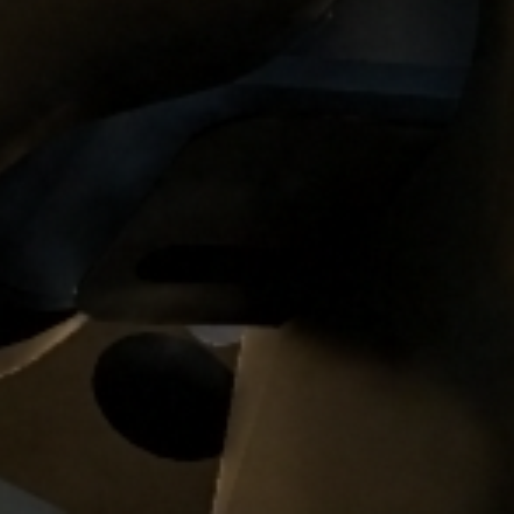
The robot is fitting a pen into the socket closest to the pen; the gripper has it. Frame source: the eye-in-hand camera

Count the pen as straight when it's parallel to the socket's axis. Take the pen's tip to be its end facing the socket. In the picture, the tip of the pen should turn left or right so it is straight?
right
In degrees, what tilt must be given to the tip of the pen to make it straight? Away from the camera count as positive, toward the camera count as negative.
-4°
